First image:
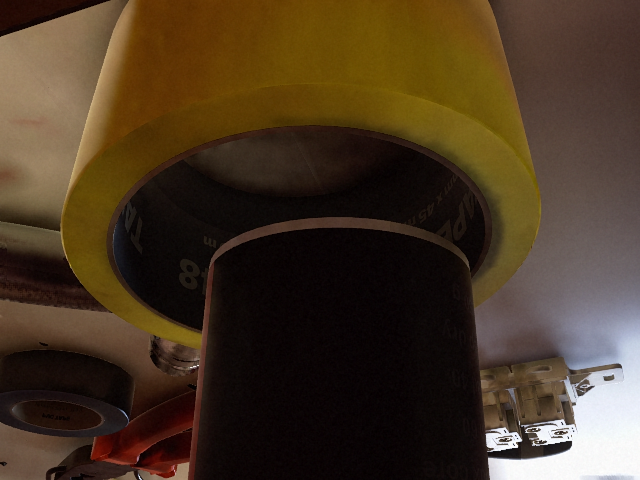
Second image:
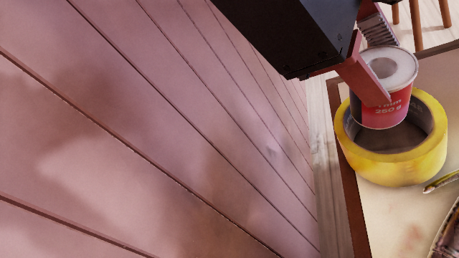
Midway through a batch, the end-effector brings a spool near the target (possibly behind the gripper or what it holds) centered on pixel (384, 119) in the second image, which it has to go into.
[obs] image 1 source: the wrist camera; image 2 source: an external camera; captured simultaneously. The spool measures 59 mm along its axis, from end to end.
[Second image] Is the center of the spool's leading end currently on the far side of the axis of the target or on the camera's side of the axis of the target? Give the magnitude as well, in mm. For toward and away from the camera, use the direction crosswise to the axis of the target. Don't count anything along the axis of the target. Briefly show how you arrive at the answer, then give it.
The second image: leading end at (377, 108), target at (384, 119)
The first image: leading end at (338, 276), target at (295, 261)
Let g be the gap along the axis, d the offset away from the second image's camera, and s the offset to the right in the second image
s ≈ -3.2 mm
In the second image it looks 12.6 mm out along the axis: 0.61 g + 0.79 d + 0.01 s = 12.6
In the first image it looks 2.8 mm out along the axis: 0.84 g - 0.17 d + 0.52 s = 2.8
Solving: g = 7.4 mm, d = 10.3 mm
Answer: far side, 10.3 mm
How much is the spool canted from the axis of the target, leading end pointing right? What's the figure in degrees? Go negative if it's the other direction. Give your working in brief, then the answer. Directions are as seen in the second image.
Leading end at (377, 108)
50 mm back along its center line: (379, 74)
If it were straight, that would be at (370, 73)
The difference has a component of 9.5 px right
At about 1.28 px/mm, that's 9.5 / 1.28 = 7.4 mm
Its rear end leans asin(7.4 / 50) = 9° that way, so its leading end points left
Answer: -9
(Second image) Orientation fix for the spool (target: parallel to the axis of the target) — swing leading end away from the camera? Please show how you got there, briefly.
Leading end at (377, 108)
50 mm back along its center line: (379, 74)
If it were straight, that would be at (370, 73)
The difference has a component of 2.4 px towards the camera
At about 0.78 px/mm, that's 2.4 / 0.78 = 3.1 mm
Its rear end leans asin(3.1 / 50) = 4° that way, so its leading end points away from the camera
Answer: no
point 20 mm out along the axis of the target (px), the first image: (293, 346)
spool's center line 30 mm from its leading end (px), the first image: (338, 430)
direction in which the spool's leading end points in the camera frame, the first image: [0.02, -0.90, 0.43]
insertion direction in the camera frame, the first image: [0.00, -0.82, 0.57]
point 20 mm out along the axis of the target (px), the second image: (381, 107)
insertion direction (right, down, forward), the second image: [0.49, 0.58, 0.65]
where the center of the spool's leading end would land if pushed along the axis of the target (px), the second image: (379, 112)
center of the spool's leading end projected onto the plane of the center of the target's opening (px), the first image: (337, 246)
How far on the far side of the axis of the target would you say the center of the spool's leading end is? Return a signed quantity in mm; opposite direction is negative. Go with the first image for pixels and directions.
-5.8
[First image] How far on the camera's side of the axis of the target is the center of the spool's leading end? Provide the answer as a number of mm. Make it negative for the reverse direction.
+5.8
